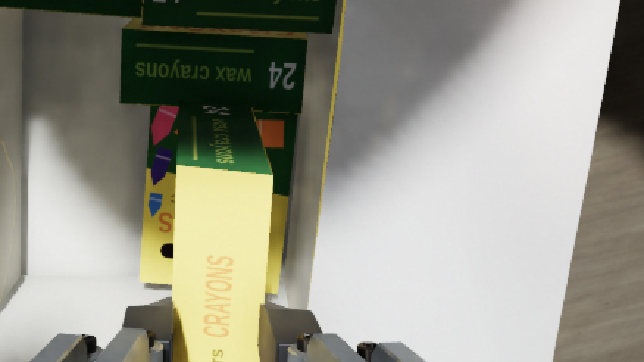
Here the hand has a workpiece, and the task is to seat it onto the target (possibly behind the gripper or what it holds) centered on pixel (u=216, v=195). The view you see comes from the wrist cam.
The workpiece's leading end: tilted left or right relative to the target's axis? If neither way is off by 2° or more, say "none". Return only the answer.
none
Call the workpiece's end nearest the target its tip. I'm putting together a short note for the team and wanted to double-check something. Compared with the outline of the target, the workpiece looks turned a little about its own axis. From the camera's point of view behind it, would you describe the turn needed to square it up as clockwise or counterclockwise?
Clockwise
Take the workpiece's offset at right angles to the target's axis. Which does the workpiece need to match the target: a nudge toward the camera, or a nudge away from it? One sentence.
It needs a nudge away from the camera.
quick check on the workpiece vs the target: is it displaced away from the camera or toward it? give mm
toward the camera, 12.1 mm
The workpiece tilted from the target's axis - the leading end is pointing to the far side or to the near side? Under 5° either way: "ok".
ok
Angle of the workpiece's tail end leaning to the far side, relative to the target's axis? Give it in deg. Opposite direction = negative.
+3
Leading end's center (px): (209, 224)
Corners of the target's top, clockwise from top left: (151, 91), (300, 104), (277, 293), (137, 280)
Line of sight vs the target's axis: 19°
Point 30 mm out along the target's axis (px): (216, 218)
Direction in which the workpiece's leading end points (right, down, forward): [0.05, -0.28, 0.96]
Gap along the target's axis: 68.6 mm
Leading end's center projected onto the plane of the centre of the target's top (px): (210, 170)
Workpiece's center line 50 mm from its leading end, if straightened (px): (209, 283)
